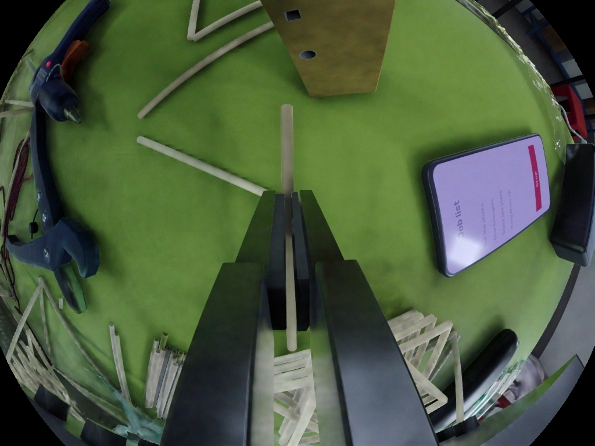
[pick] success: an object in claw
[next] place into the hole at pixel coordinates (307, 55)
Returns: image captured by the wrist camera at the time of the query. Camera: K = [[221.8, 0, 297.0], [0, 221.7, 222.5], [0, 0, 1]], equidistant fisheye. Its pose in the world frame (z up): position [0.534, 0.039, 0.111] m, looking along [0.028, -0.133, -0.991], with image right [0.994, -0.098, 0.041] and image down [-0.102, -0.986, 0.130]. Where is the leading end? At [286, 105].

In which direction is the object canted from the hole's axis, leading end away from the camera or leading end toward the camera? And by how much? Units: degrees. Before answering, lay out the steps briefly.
If it were straight, the object would be seen about 67° from end-on
It's seen about 71° from end-on
Its back end leans 71 - 67 = 4° away from the camera, so its leading end points toward the camera
Final answer: toward, 4°

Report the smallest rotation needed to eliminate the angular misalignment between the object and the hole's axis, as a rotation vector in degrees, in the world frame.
[-4, 0, 5]

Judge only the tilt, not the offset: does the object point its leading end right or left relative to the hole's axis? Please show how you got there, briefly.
Leading end at [286, 105]
50 mm back along its center line: [288, 245]
If it were straight, that would be at [300, 247]
The difference has a component of 12.4 px left
At about 2.82 px/mm, that's 12.4 / 2.82 = 4.4 mm
Its back end leans asin(4.4 / 50) = 5° that way, so its leading end points right
Final answer: right

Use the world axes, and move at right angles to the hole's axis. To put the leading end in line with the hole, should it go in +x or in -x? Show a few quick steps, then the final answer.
Move right ≈ 9.5 mm, along [1.00, 0.00, 0.10]
Move away from the camera ≈ -4.0 mm, along [0.10, 0.00, -1.00]
x: 9.5 × 1.0 + -4.0 × 0.1 = 9.1 mm
Final answer: +x

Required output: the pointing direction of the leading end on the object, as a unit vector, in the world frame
[0.08, 0.99, 0.06]

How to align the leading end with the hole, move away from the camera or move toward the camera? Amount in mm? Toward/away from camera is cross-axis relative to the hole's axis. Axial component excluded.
toward, 4.0 mm

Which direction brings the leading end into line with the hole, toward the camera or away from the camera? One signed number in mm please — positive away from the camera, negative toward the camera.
-4.0

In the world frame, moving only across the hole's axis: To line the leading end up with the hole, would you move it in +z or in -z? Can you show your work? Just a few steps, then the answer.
Move right ≈ 9.5 mm, along [1.00, 0.00, 0.10]
Move away from the camera ≈ -4.0 mm, along [0.10, 0.00, -1.00]
z: 9.5 × 0.1 + -4.0 × -1.0 = 5.0 mm
Final answer: +z

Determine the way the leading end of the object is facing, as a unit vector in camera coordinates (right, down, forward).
[-0.01, -0.98, -0.19]

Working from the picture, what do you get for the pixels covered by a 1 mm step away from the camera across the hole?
1.5

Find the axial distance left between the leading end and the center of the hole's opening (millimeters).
18.4 mm

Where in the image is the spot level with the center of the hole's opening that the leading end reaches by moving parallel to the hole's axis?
[282, 63]
